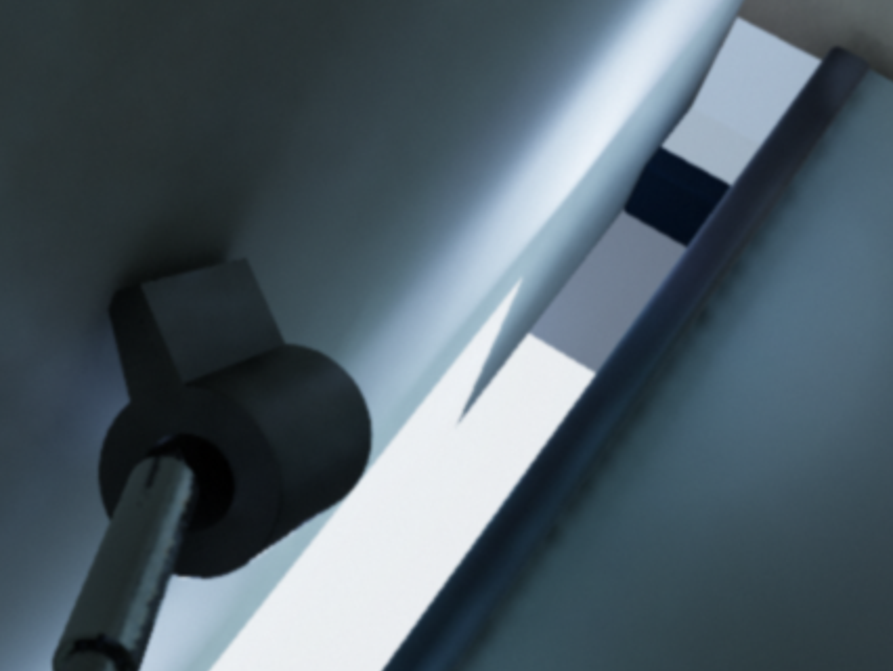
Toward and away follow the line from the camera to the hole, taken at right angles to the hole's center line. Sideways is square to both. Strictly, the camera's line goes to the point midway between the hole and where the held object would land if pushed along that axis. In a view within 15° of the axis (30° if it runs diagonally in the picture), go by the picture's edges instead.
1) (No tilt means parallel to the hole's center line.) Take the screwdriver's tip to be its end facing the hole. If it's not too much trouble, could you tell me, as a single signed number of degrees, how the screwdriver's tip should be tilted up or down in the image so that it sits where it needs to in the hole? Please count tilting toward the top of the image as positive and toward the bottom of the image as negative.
-18°
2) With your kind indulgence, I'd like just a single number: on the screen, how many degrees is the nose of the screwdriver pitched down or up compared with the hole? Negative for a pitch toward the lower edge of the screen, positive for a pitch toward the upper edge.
+18°
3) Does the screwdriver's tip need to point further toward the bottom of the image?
Yes
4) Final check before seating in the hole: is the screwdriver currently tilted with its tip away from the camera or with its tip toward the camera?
It is tilted with its tip 7° away from the camera.
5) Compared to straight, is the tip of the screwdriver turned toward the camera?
No
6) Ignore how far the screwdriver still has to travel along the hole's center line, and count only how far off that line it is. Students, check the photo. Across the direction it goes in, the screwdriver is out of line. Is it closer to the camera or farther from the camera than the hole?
Closer
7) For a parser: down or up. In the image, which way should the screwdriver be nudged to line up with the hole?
down
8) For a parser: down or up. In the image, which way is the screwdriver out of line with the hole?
up
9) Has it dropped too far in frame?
No
